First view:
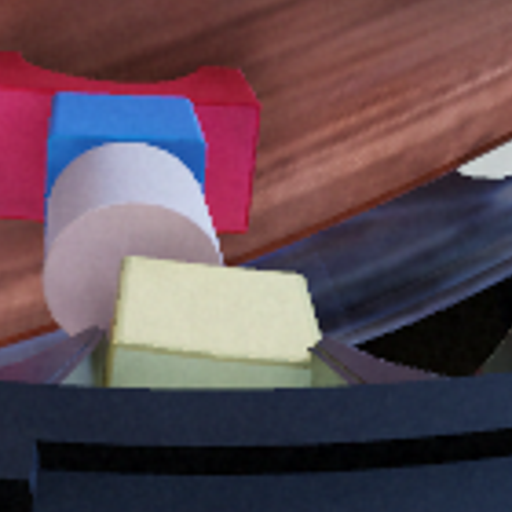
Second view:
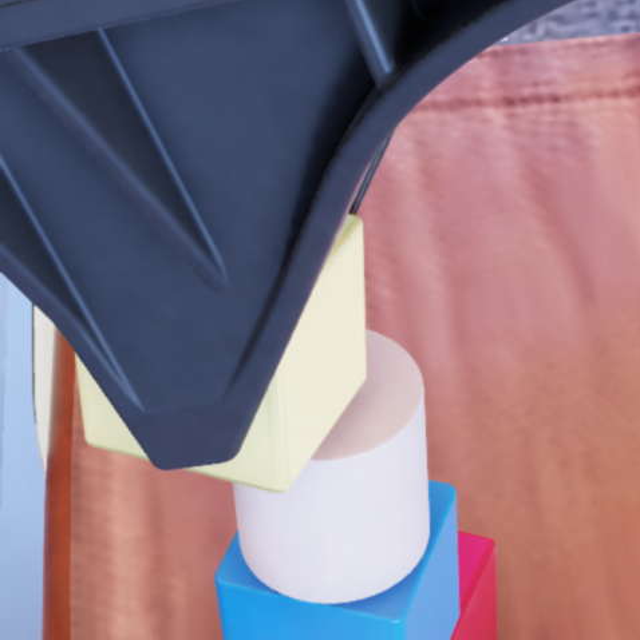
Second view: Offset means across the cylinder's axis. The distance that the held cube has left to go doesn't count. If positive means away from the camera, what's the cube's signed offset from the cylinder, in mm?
-5.5 mm

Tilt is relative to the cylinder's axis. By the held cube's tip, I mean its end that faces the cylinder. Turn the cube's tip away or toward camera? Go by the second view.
away

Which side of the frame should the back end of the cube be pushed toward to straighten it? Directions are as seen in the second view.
Left

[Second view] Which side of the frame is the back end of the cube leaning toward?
Right

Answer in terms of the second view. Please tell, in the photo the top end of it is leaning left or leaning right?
right

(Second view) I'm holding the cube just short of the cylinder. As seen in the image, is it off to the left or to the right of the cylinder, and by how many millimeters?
To the left, 13.5 mm

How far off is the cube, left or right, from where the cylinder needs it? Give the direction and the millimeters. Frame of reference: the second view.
13.5 mm left
